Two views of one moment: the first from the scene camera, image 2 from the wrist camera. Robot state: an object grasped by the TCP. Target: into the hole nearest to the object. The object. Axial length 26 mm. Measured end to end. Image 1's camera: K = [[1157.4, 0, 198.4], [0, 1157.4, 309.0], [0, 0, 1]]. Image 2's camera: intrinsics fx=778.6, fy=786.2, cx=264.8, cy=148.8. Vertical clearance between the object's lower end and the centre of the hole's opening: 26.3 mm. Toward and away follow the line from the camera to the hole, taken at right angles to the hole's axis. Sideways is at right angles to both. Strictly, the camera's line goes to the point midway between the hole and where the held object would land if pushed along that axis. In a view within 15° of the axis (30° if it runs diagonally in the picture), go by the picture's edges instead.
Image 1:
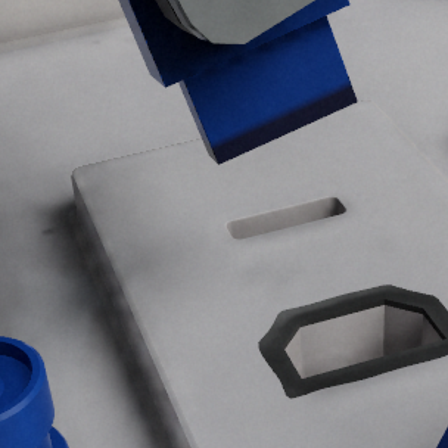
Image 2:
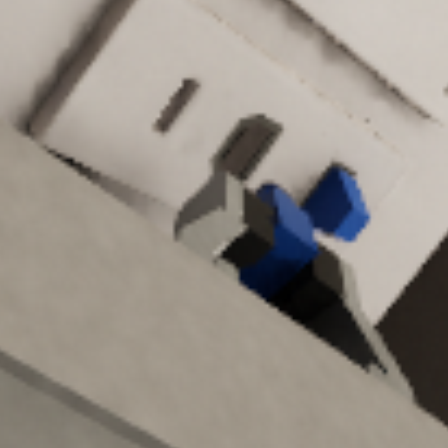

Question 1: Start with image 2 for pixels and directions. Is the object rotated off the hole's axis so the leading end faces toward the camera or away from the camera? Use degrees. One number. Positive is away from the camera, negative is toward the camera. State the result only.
17.3
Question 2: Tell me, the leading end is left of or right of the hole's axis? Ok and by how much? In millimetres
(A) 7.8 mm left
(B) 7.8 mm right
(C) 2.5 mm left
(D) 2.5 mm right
A
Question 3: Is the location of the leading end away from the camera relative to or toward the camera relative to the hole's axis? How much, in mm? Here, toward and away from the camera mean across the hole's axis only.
5.4 mm toward
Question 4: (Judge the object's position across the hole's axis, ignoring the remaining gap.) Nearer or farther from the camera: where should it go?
farther
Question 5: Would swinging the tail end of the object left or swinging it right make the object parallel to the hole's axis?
Right
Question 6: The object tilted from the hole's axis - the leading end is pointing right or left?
Right
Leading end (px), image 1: (279, 127)
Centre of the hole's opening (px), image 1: (359, 333)
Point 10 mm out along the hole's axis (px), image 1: (359, 267)
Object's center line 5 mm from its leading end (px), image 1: (263, 85)
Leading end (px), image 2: (257, 207)
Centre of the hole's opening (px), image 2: (243, 150)
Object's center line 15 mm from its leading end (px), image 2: (263, 241)
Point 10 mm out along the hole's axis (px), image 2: (260, 167)
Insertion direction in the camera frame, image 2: [-0.48, -0.46, 0.75]
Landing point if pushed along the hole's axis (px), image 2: (213, 158)
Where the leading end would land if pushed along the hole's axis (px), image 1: (289, 313)
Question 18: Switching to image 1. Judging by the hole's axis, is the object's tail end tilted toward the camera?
No
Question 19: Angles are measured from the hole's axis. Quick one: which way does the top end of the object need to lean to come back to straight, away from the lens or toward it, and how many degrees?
Toward the lens, 14.8°
